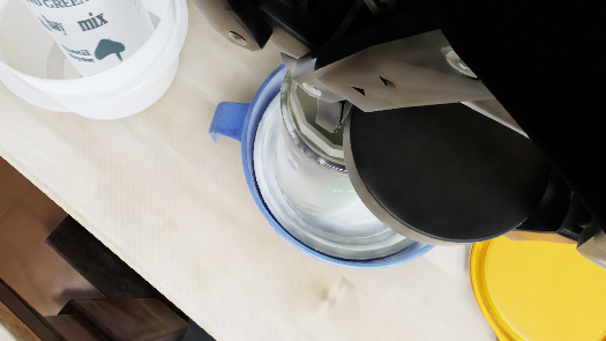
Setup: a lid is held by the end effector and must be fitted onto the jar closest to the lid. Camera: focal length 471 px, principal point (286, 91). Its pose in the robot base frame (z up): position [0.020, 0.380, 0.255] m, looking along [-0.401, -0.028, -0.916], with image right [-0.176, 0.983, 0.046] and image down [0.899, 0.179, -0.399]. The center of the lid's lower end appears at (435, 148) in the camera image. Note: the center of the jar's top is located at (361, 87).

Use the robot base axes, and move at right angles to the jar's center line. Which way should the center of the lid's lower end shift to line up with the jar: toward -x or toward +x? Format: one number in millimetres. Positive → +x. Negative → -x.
-19.8
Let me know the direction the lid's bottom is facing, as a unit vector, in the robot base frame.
[-0.06, 0.02, -1.00]
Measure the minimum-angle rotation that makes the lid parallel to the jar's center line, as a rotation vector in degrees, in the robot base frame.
[-1, -4, 0]
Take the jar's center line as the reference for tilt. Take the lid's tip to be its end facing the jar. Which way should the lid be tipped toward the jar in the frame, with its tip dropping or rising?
dropping
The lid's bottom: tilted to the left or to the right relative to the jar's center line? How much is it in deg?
2° right
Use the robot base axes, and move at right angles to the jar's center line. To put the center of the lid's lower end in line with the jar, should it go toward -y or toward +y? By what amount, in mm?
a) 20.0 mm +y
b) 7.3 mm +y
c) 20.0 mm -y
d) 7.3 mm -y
c
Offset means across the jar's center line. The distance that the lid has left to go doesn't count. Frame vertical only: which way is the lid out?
Toward the bottom
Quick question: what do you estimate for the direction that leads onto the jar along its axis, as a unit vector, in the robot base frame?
[0.00, 0.00, -1.00]
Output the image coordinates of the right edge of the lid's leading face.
(528, 148)
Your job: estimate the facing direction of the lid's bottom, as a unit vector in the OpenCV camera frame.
[-0.01, 0.34, 0.94]
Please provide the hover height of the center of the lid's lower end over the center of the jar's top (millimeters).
12.4
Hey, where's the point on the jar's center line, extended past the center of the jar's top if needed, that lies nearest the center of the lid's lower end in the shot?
(369, 70)
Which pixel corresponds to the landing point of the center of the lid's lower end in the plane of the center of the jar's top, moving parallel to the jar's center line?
(421, 160)
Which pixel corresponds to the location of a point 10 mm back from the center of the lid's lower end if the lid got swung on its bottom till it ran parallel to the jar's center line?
(449, 136)
